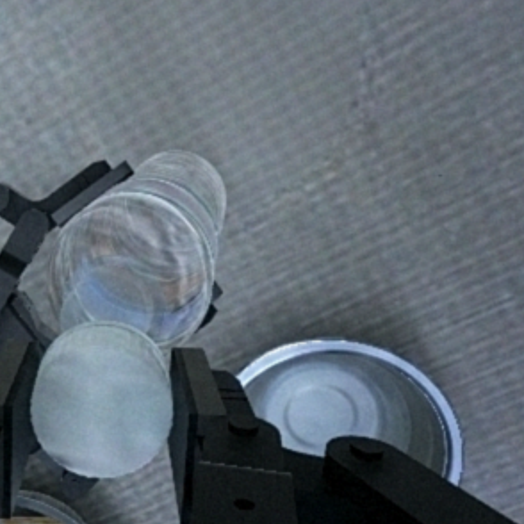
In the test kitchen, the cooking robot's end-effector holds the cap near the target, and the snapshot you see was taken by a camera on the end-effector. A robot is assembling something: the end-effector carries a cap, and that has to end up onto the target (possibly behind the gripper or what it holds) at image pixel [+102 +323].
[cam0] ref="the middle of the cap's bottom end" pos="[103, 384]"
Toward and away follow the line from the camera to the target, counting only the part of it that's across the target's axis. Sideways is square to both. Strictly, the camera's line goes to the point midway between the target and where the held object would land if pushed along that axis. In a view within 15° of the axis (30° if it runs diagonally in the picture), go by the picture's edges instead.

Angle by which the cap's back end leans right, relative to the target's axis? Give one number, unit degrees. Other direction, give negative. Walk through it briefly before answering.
Leading end at [103, 384]
10 mm back along its center line: [101, 402]
If it were straight, that would be at [94, 404]
The difference has a component of 5.4 px right
At about 4.66 px/mm, that's 5.4 / 4.66 = 1.2 mm
Its back end leans asin(1.2 / 10) = 7° that way, so its leading end points left
Final answer: 7

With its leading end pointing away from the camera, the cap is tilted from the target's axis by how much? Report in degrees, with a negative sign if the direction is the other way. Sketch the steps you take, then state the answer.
Leading end at [103, 384]
10 mm back along its center line: [101, 402]
If it were straight, that would be at [94, 404]
The difference has a component of 4.7 px towards the camera
At about 4.15 px/mm, that's 4.7 / 4.15 = 1.1 mm
Its back end leans asin(1.1 / 10) = 6° that way, so its leading end points away from the camera
Final answer: 6

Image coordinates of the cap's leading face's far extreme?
[75, 440]

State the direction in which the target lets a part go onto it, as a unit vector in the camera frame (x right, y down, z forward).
[0.18, -0.26, 0.95]

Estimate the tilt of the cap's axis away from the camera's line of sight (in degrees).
22°

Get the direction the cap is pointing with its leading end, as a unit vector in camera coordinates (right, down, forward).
[0.02, -0.21, 0.98]

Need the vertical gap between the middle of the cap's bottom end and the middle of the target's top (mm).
37.5 mm

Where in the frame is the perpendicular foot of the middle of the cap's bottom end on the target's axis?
[71, 378]

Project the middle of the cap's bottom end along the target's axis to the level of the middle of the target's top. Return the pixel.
[129, 328]
